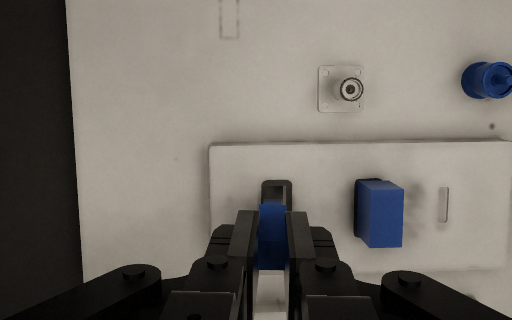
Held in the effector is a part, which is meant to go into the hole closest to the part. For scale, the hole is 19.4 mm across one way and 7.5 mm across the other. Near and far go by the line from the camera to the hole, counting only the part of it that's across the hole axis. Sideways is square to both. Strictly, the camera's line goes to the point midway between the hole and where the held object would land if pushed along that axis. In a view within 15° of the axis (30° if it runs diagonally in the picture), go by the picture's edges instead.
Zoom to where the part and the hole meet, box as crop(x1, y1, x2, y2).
crop(210, 160, 320, 270)
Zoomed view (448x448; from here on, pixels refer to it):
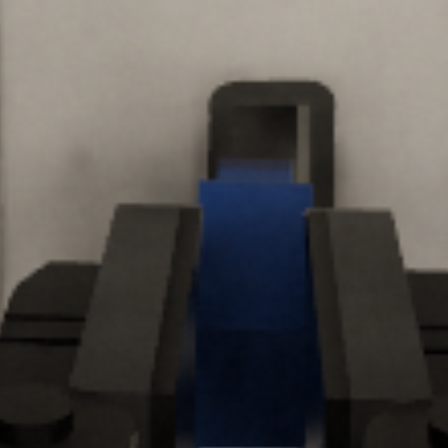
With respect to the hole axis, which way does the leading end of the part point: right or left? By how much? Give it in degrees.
right, 8 degrees
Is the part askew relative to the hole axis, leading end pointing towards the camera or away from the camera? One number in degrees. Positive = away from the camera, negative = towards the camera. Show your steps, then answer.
Leading end at (253, 255)
20 mm back along its center line: (251, 351)
If it were straight, that would be at (278, 326)
The difference has a component of 14.6 px away from the camera
At about 12.29 px/mm, that's 14.6 / 12.29 = 1.2 mm
Its back end leans asin(1.2 / 20) = 3° that way, so its leading end points towards the camera
Answer: -3
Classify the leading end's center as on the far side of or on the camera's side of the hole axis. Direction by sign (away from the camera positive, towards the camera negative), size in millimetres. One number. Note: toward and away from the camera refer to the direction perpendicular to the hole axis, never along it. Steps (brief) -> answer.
Leading end at (253, 255), hole at (271, 206)
Gap along the axis ≈ 9.6 mm
Pushed straight in, it lands at (243, 226)
Its miss has a component of 8.3 px away from the camera
Scale that way ≈ 10.46 px/mm
Offset = 8.3 / 10.46 = 0.8 mm
Answer: 0.8
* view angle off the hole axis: 16 degrees
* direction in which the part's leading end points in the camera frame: [0.04, -0.25, 0.97]
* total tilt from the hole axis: 8 degrees
